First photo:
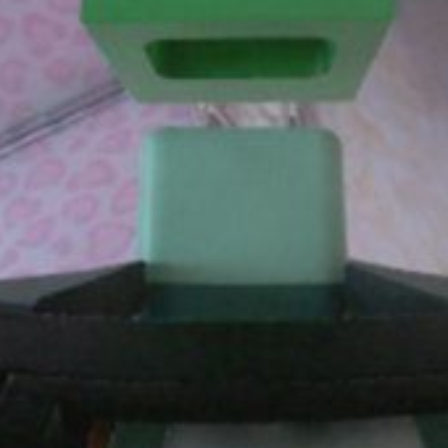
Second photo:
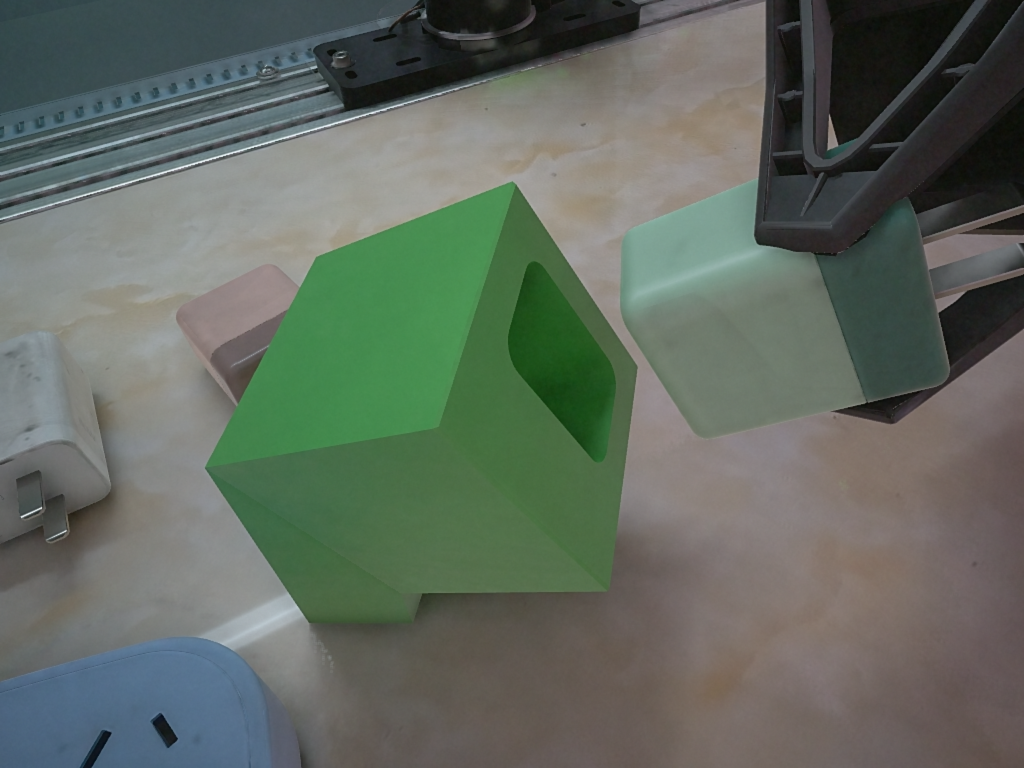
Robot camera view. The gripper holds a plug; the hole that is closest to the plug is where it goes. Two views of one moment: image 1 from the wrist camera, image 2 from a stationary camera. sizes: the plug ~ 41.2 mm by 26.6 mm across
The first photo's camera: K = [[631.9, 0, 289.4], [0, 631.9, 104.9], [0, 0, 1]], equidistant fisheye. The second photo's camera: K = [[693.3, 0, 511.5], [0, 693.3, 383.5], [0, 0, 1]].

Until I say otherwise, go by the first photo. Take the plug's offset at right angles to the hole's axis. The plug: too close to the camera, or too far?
Too close
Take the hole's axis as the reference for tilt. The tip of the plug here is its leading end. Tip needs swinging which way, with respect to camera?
Toward the camera.
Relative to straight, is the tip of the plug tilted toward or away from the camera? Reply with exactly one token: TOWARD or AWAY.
AWAY
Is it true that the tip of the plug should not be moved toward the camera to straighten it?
No
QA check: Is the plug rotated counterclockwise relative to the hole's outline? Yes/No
No
